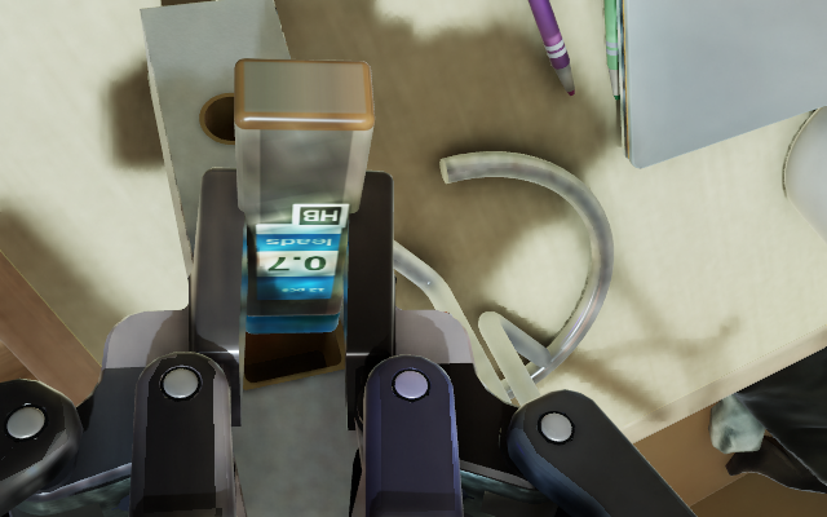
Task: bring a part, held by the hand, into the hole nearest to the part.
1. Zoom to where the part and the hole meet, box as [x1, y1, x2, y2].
[40, 70, 450, 480]
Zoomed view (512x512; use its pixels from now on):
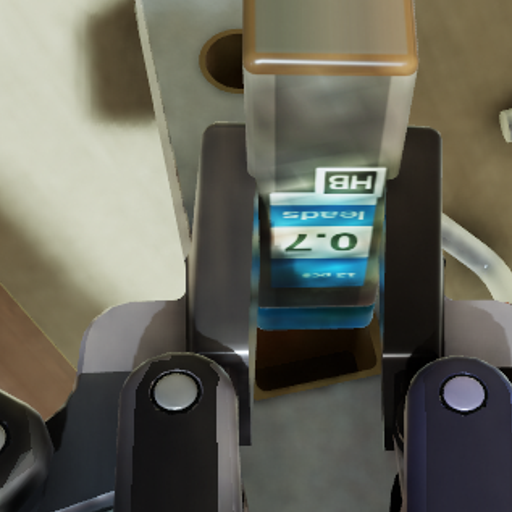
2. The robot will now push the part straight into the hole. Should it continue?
Not yet. Roll the part 11 degrees anticlockwise, as seen from its tail end. Move the part 2 mm away from the viewer. Then push it straight in.
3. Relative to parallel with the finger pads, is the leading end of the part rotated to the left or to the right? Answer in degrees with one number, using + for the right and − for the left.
-1
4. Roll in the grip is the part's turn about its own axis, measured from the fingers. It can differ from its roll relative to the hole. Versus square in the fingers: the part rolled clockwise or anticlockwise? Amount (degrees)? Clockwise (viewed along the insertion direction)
2 degrees anticlockwise
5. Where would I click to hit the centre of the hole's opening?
[310, 344]
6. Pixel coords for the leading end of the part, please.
[312, 301]
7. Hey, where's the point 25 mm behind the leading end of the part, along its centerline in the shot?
[317, 230]
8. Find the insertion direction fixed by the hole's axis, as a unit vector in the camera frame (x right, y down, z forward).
[-0.15, 0.48, 0.86]
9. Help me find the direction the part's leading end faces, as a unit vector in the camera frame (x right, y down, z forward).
[-0.14, 0.46, 0.88]
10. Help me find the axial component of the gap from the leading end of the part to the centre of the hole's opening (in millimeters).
21
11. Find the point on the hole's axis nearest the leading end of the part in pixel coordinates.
[315, 292]
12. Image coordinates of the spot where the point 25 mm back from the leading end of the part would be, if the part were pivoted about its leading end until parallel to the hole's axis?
[318, 225]
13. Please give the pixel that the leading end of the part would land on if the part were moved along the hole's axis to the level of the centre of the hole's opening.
[308, 352]
